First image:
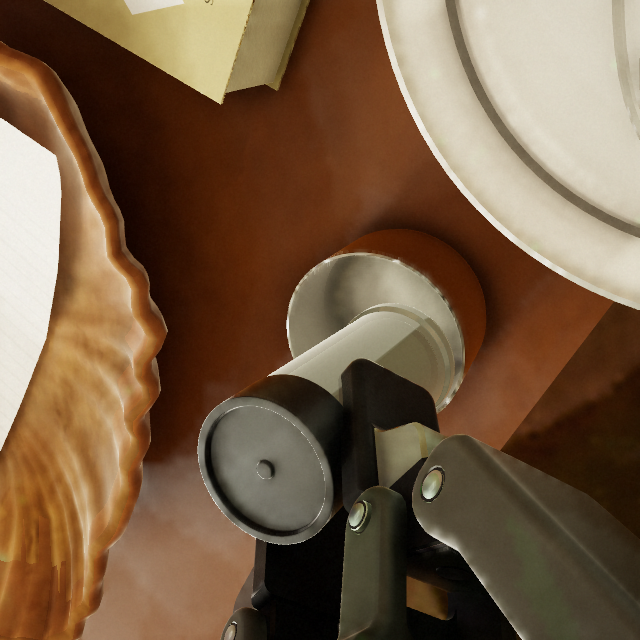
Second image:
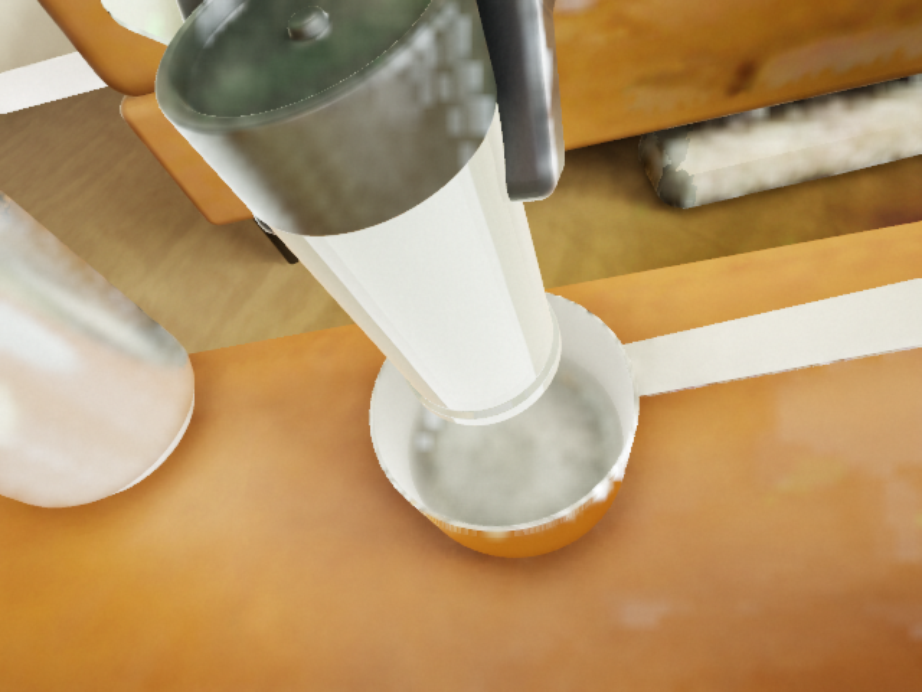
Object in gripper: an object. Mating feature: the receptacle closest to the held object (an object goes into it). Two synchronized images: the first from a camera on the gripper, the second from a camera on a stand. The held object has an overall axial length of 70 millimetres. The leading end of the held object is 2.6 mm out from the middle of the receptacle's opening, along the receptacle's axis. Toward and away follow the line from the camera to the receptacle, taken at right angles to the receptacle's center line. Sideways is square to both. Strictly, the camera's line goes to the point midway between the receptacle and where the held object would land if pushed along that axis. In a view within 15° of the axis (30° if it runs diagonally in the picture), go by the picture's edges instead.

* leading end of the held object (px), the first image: [397, 360]
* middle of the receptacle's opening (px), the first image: [370, 344]
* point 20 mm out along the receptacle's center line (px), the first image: [342, 375]
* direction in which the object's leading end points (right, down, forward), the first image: [0.47, -0.27, 0.84]
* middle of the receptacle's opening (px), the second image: [497, 392]
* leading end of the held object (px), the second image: [481, 350]
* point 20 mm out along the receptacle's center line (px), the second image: [480, 337]
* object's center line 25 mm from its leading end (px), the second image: [445, 282]
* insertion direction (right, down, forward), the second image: [0.20, 0.54, 0.81]
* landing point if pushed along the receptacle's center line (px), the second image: [483, 357]
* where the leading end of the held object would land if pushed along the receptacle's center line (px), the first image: [400, 356]
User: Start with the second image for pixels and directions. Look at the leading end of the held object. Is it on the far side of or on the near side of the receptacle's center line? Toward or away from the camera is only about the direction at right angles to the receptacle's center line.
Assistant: far side
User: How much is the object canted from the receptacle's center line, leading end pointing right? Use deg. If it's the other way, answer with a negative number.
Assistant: 5
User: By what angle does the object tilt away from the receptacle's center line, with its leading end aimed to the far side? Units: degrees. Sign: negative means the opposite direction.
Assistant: 4
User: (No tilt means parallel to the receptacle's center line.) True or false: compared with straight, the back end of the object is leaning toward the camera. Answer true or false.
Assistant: true
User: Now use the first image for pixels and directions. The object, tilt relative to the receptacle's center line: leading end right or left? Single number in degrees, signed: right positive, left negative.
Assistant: 5
